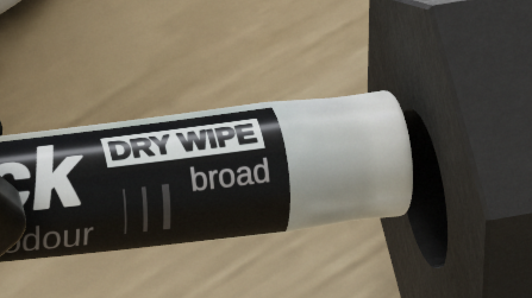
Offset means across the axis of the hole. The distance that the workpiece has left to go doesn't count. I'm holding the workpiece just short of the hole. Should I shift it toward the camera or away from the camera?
I should shift it away from the camera.
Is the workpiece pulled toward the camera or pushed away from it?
pulled
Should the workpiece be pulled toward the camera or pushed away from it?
pushed
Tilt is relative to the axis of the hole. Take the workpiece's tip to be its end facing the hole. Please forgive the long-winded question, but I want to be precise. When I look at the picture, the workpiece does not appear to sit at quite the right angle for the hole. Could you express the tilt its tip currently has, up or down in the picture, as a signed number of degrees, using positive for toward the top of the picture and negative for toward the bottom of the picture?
-3°
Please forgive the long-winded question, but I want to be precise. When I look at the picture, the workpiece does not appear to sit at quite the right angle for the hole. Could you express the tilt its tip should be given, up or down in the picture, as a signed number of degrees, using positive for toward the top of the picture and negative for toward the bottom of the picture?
+3°
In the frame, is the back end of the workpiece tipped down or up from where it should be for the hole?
up
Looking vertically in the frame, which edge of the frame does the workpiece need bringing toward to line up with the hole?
The bottom edge
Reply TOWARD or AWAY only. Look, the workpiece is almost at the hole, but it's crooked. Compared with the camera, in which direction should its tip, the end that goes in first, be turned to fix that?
TOWARD
